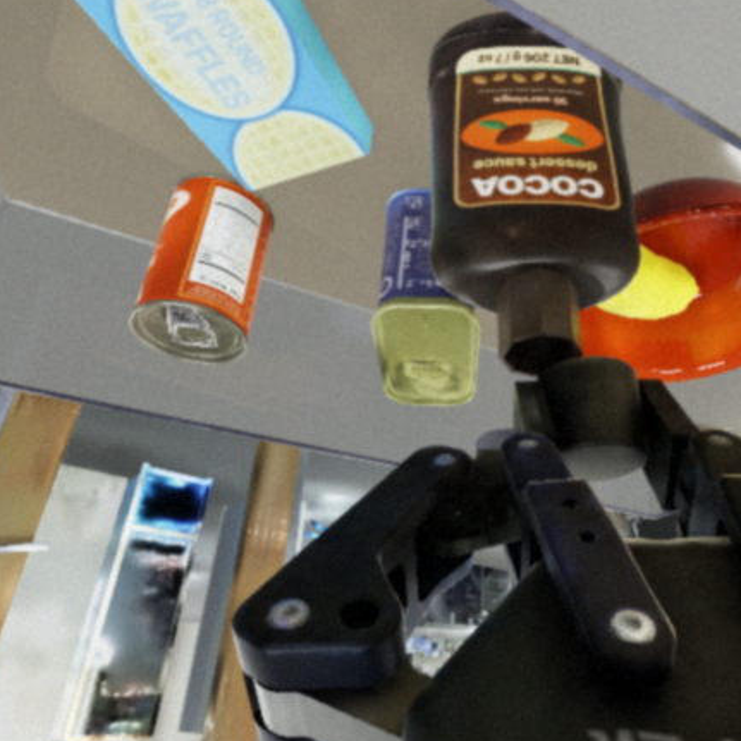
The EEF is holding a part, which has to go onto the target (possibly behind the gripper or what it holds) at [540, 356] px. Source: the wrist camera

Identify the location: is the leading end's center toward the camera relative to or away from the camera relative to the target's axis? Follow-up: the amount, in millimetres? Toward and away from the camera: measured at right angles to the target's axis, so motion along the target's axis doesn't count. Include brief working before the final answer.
Leading end at (584, 382), target at (540, 356)
Gap along the axis ≈ 7.8 mm
Pushed straight on, it lands at (582, 360)
Its miss has a component of 7.1 px away from the camera
Scale that way ≈ 1.74 px/mm
Offset = 7.1 / 1.74 = 4.1 mm
Answer: Away, 4.1 mm
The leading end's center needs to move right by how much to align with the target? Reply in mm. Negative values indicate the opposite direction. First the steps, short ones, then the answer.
Leading end at (584, 382), target at (540, 356)
Gap along the axis ≈ 7.8 mm
Pushed straight on, it lands at (582, 360)
Its miss has a component of 41.3 px right
Scale that way ≈ 3.35 px/mm
Offset = 41.3 / 3.35 = 12.3 mm
Answer: -12.3
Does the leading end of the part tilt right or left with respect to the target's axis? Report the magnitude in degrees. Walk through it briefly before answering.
Leading end at (584, 382)
20 mm back along its center line: (591, 444)
If it were straight, that would be at (590, 444)
The difference has a component of 1.0 px right
At about 3.62 px/mm, that's 1.0 / 3.62 = 0.3 mm
Its rear end leans asin(0.3 / 20) = 1° that way, so its leading end points left
Answer: Left, 1 degree
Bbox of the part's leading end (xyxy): [534, 355, 636, 406]
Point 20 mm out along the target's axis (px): (544, 416)
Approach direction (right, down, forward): [0.00, -0.89, 0.46]
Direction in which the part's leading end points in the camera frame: [-0.01, -0.89, 0.46]
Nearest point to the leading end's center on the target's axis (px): (541, 379)
